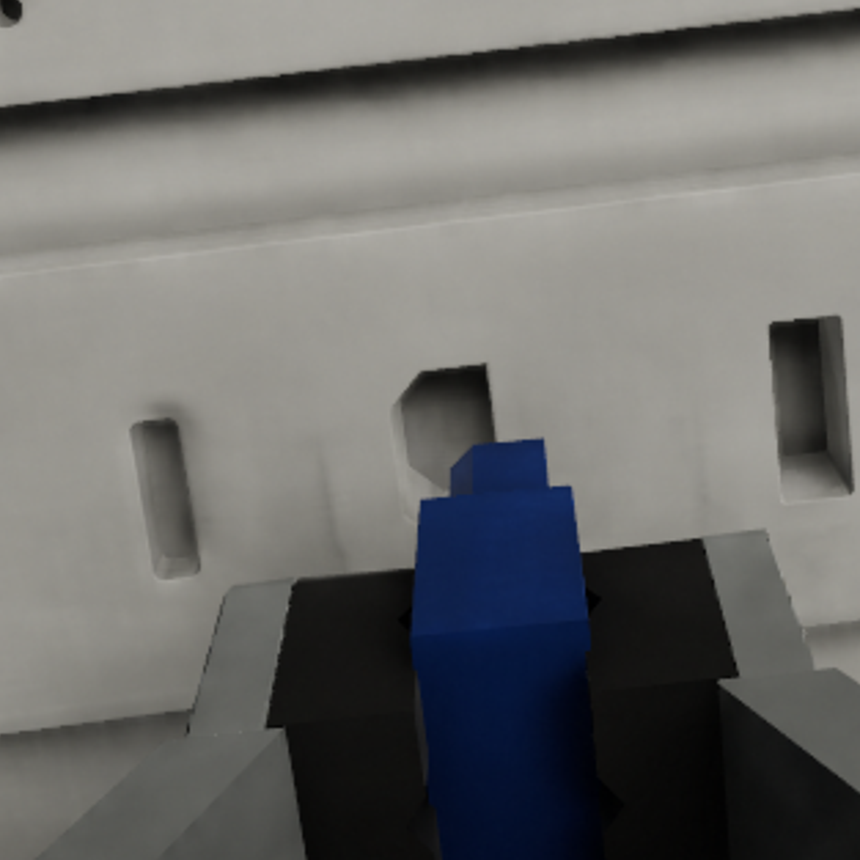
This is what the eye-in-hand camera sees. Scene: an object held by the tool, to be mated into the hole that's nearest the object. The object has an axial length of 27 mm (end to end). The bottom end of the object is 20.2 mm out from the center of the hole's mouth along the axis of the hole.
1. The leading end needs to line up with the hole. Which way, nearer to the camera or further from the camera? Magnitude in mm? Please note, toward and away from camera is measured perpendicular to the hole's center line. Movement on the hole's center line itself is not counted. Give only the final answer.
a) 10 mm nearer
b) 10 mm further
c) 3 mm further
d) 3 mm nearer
c
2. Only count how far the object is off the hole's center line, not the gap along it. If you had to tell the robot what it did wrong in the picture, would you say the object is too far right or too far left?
I'd say it's too far right.
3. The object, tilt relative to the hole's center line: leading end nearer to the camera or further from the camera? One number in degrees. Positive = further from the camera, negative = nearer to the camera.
-4
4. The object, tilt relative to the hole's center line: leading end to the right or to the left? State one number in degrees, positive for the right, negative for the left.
1
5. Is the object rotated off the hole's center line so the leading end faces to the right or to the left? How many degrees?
1° right
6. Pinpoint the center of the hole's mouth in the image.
[446, 457]
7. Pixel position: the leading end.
[504, 528]
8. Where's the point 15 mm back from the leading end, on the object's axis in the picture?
[508, 645]
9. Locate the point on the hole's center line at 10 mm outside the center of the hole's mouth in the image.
[445, 507]
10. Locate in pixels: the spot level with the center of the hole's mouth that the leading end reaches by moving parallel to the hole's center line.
[498, 424]
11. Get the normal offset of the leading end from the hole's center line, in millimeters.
6
